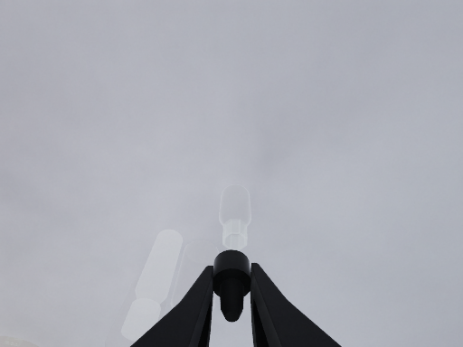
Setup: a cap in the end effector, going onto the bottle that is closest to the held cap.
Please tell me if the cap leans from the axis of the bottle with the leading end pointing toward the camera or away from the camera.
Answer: Away
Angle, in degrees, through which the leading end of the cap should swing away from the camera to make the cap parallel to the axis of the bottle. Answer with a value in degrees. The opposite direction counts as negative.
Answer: -10
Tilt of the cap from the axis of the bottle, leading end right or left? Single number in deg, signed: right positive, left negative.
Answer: -1
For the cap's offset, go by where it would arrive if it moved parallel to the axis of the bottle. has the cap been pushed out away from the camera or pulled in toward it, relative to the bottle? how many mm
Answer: pushed out away from the camera, 6 mm
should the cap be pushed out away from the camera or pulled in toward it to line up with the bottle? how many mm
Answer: pulled in toward the camera, 6 mm
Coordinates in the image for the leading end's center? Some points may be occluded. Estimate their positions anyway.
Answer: [231, 264]
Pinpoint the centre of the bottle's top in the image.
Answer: [234, 241]
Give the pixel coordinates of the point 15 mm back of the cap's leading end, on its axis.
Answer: [231, 288]
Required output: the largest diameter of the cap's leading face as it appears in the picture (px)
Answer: 36
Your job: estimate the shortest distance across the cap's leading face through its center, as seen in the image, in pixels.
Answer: 29
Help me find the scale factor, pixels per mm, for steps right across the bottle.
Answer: 1.9
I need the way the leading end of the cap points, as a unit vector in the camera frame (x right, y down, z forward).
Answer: [0.01, -0.32, 0.95]
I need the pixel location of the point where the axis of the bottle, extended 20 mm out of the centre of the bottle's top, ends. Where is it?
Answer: [234, 273]
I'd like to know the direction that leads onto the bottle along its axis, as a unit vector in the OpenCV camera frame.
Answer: [0.02, -0.48, 0.88]
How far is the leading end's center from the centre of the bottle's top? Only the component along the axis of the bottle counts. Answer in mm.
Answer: 10 mm
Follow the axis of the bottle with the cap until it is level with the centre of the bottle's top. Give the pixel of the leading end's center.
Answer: [231, 249]
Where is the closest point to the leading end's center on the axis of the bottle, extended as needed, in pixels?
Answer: [234, 256]
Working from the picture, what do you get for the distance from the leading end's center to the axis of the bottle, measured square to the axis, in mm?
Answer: 6
